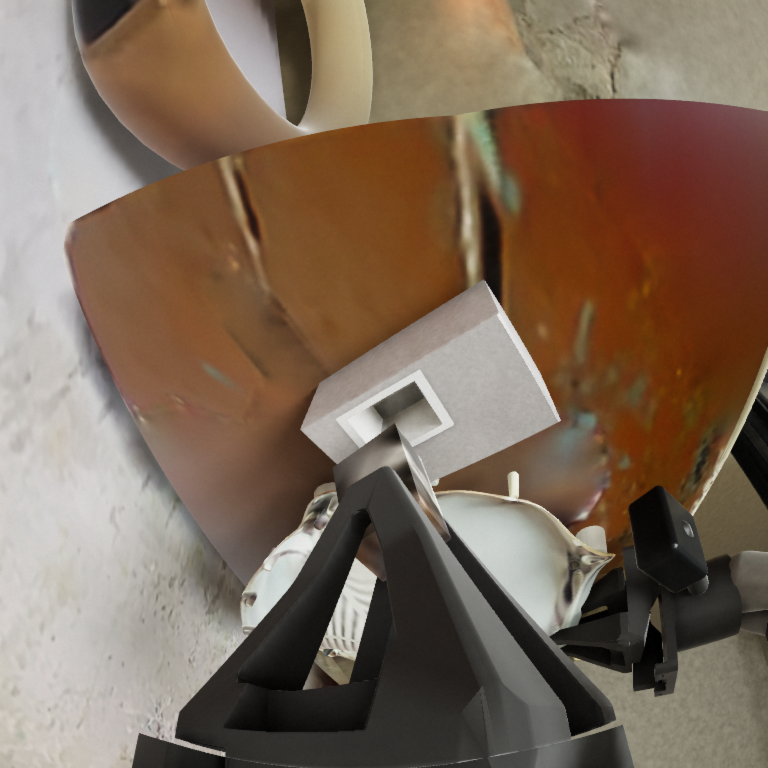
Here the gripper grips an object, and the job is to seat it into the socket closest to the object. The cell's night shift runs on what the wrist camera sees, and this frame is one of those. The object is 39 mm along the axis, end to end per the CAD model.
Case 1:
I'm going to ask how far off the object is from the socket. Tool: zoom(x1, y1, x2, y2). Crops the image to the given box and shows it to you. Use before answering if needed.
zoom(290, 310, 500, 520)
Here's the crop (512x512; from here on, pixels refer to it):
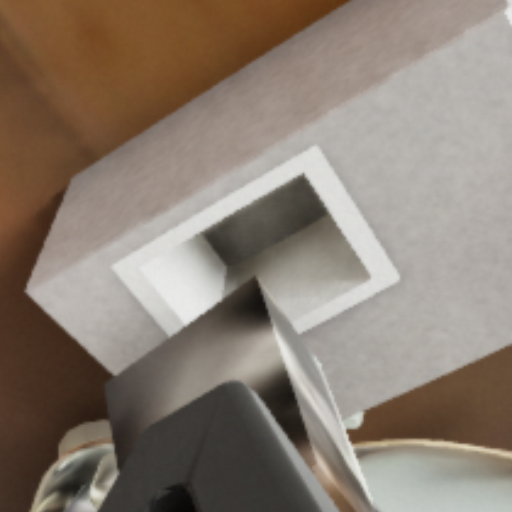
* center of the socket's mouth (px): x=255, y=274
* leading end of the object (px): x=212, y=374
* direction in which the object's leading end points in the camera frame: [-0.11, -0.39, 0.91]
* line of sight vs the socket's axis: 39.3°

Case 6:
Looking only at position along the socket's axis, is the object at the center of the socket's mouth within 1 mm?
no
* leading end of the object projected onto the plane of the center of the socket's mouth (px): x=224, y=297

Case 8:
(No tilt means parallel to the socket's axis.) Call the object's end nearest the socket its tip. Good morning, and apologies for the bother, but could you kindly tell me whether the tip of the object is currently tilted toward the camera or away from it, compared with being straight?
Away

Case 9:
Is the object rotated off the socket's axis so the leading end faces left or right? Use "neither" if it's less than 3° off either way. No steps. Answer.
left

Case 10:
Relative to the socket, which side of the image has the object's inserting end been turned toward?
Left

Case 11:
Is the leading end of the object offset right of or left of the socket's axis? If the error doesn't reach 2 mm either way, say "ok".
left

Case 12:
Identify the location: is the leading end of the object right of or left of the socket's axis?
left

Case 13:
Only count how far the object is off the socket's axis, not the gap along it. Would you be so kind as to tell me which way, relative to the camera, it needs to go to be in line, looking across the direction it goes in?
Toward the camera

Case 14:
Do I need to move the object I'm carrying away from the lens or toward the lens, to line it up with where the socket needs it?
I need to move it toward the lens.
